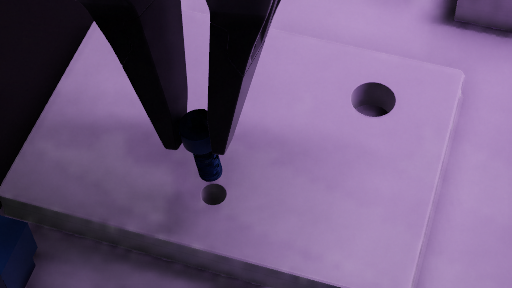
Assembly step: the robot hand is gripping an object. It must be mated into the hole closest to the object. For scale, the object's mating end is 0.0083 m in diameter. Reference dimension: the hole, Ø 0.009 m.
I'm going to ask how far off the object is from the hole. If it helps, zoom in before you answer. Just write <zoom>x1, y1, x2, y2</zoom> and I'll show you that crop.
<zoom>150, 80, 280, 210</zoom>
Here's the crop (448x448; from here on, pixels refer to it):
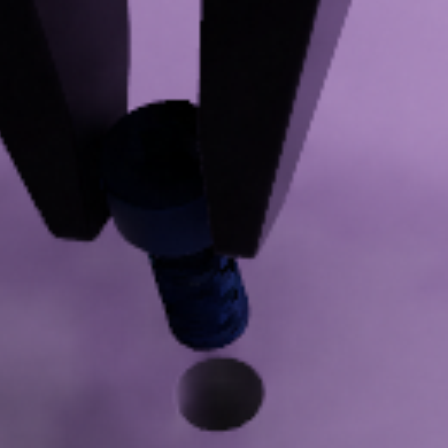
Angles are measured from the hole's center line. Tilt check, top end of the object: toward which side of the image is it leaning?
Left
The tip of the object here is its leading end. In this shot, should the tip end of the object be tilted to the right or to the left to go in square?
It should be tilted to the left.
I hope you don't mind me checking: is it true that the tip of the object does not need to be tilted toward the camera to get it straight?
No
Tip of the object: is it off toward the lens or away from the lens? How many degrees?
Away from the lens, 1.5°
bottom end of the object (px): (210, 319)
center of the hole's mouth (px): (219, 393)
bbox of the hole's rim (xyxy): [175, 357, 262, 429]
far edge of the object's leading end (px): (207, 285)
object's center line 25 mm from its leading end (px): (170, 175)
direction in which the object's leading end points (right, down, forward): [0.11, 0.56, 0.82]
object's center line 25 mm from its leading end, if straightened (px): (195, 167)
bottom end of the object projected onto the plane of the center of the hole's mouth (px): (218, 393)
